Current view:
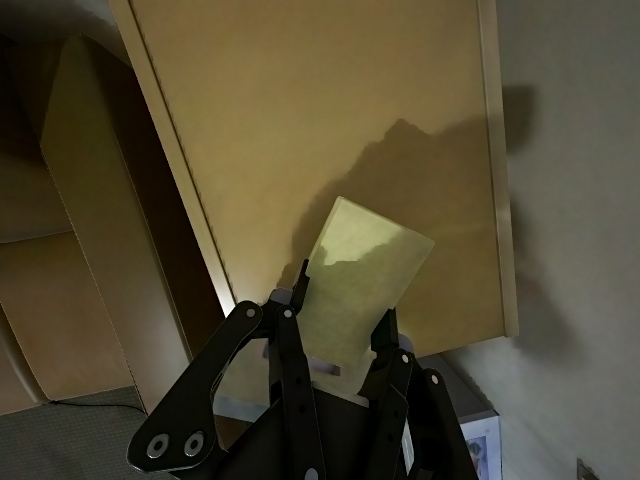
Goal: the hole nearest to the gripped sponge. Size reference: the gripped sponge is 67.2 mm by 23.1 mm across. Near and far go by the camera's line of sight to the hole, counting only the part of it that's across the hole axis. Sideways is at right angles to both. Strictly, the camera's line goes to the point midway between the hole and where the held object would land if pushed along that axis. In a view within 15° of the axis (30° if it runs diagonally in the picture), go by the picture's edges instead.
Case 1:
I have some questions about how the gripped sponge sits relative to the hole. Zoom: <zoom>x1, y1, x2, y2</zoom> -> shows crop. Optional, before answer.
<zoom>190, 140, 530, 480</zoom>
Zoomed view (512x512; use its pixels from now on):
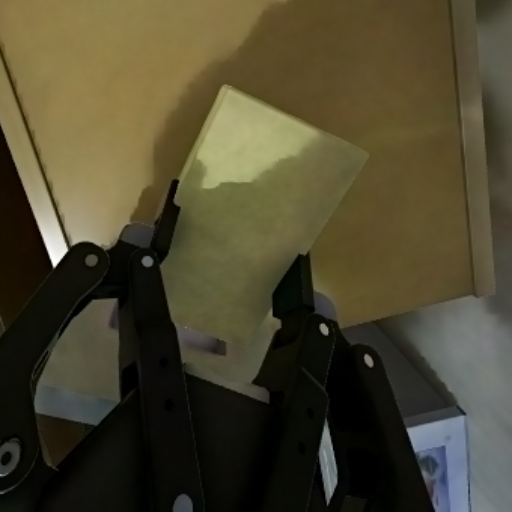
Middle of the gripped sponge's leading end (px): [186, 311]
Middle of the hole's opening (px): [171, 318]
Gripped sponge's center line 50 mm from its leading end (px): [228, 235]
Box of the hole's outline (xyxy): [107, 284, 226, 356]
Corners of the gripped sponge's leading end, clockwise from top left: [131, 274], [238, 314], [246, 350], [122, 307]
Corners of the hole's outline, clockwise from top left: [121, 284], [224, 312], [226, 356], [107, 327]
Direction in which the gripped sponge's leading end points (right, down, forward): [-0.42, 0.88, 0.24]
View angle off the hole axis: 35°
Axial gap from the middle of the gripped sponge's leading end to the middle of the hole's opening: 30.9 mm
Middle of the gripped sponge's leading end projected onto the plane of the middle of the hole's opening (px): [170, 343]
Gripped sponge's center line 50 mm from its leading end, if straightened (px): [219, 244]
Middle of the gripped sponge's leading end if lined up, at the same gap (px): [186, 287]
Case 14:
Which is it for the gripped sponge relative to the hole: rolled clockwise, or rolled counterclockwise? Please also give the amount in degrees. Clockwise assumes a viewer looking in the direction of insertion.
0°
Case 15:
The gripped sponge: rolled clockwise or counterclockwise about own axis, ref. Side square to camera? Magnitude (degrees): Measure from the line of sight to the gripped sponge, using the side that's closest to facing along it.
Counterclockwise, 22°
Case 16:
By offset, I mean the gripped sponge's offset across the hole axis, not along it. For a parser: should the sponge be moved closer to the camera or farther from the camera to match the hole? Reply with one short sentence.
It should be moved farther from the camera.
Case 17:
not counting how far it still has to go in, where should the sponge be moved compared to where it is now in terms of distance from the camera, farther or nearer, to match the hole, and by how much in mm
farther, 13.4 mm
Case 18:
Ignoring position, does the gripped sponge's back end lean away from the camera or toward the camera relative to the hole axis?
Away
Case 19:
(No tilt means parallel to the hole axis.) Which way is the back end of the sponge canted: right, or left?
It's canted right.
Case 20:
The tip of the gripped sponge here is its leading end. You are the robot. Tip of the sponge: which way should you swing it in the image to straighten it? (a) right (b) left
a
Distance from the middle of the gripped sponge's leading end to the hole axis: 14.6 mm
